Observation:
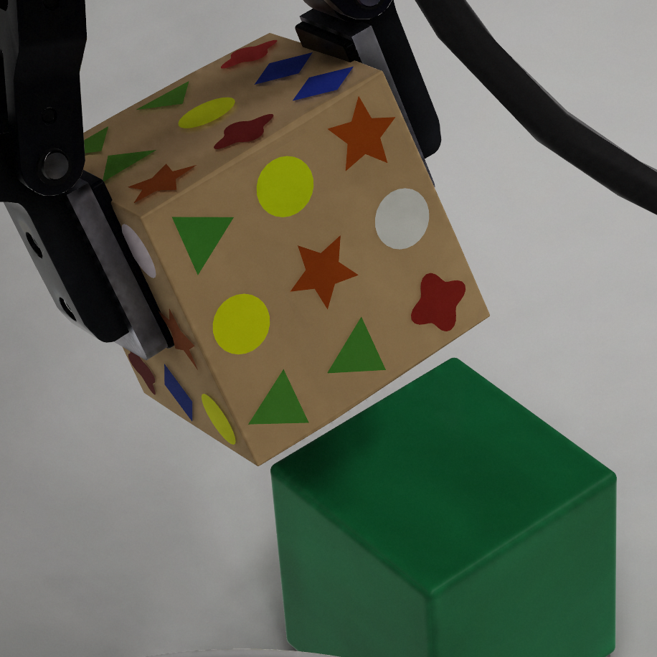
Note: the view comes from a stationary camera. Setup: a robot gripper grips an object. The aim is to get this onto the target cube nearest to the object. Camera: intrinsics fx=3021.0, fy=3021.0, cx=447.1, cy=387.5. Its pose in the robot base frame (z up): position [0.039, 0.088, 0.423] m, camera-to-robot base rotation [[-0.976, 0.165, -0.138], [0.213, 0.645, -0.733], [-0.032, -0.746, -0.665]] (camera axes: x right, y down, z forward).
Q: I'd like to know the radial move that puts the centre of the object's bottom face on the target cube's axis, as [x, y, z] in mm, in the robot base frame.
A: [-20.9, 13.9, 0.0]
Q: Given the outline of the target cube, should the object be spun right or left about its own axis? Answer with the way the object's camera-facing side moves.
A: Right
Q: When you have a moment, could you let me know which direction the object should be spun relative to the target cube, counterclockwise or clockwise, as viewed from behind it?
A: Counterclockwise
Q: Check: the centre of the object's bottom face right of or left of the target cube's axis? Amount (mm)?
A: 23 mm left
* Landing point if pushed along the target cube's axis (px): [323, 439]
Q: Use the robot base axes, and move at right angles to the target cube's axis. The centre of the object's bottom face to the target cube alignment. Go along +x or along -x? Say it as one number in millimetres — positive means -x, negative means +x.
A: 21
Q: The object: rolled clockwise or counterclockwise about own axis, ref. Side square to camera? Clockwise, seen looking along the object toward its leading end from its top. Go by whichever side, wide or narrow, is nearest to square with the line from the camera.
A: Counterclockwise
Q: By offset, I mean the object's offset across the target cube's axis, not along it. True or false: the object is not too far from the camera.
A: False
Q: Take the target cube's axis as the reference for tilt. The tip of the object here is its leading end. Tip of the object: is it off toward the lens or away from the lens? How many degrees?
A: Toward the lens, 16°
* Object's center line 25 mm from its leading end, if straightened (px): [309, 263]
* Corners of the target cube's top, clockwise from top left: [265, 464], [454, 351], [621, 472], [429, 596]
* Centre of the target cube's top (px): [442, 468]
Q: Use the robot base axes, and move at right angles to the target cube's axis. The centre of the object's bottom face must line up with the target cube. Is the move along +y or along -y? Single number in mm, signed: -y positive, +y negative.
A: -14
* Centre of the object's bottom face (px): [317, 364]
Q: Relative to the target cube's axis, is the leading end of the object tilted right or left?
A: Right
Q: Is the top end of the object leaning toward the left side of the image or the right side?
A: Left side
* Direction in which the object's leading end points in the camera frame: [0.36, 0.83, 0.43]
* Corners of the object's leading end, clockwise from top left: [148, 401], [370, 267], [495, 325], [258, 471]
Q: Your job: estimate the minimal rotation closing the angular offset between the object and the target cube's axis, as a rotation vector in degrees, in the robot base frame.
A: [-18, -16, 0]
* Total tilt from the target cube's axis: 24°
